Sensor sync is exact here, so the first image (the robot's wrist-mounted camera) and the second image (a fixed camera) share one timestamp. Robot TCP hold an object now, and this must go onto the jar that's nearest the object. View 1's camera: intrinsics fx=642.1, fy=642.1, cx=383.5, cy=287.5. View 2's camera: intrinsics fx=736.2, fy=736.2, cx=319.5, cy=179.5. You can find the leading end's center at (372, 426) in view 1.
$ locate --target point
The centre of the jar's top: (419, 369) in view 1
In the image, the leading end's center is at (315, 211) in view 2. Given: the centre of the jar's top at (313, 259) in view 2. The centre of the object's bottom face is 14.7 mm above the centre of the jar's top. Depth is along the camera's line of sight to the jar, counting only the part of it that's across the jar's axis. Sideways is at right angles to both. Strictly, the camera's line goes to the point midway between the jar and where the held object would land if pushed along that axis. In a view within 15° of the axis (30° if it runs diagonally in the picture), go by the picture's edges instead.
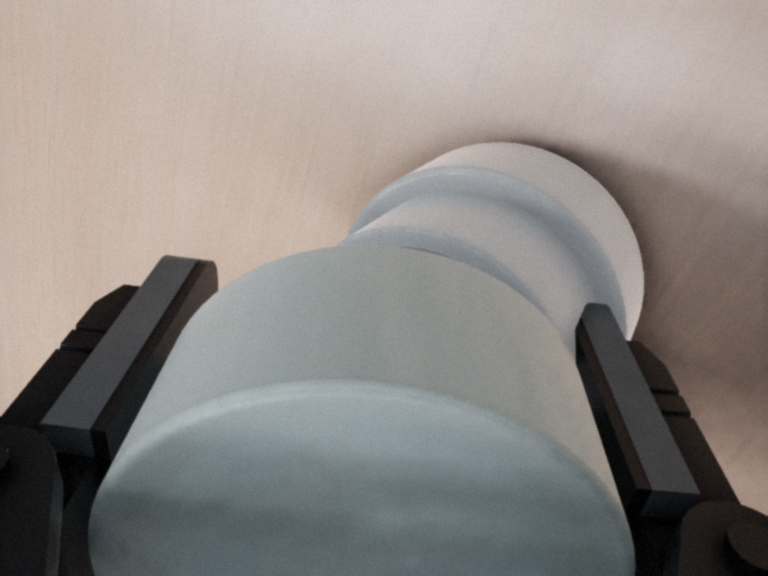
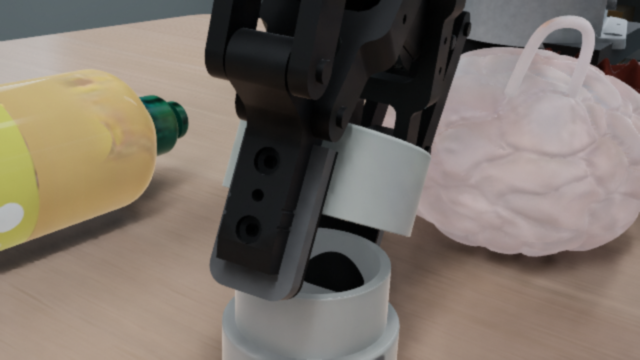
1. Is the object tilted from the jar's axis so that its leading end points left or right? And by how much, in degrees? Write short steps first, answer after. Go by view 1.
Leading end at (372, 426)
20 mm back along its center line: (360, 566)
If it were straight, that would be at (279, 533)
The difference has a component of 83.1 px right
At about 9.86 px/mm, that's 83.1 / 9.86 = 8.4 mm
Its tail end leans asin(8.4 / 20) = 25° that way, so its leading end points left
Final answer: left, 25°

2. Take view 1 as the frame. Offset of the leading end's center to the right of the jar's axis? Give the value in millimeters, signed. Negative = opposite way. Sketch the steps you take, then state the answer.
Leading end at (372, 426), jar at (419, 369)
Gap along the axis ≈ 14.7 mm
Pushed straight on, it lands at (420, 371)
Its miss has a component of 2.1 px right
Scale that way ≈ 6.86 px/mm
Offset = 2.1 / 6.86 = 0.3 mm
Final answer: +0.3

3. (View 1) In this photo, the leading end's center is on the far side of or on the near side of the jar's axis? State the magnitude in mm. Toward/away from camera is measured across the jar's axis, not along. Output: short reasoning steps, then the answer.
View 1: leading end at (372, 426), jar at (419, 369)
View 2: leading end at (315, 211), jar at (313, 259)
Let g be the gap along the axis, d the offset away from view 1's camera, and s the offset to the right in view 1
s ≈ 0.3 mm
In view 1 it looks 9.5 mm out along the axis: 0.64 g + 0.77 d = 9.5
In view 2 it looks 13.1 mm out along the axis: 0.89 g - 0.34 d + 0.31 s = 13.1
Solving: g = 14.7 mm, d = 0.1 mm
Final answer: far side, 0.1 mm
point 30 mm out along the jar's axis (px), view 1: (302, 501)
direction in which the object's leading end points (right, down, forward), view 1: [0.05, -0.53, 0.84]
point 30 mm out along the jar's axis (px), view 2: (317, 159)
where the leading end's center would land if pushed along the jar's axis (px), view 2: (314, 259)

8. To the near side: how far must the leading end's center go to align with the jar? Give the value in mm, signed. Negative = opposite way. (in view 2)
+0.2

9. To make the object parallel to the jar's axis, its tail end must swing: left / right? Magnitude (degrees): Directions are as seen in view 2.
left, 13°

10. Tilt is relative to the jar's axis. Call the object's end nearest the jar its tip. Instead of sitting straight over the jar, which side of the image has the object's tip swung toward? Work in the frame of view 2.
Left
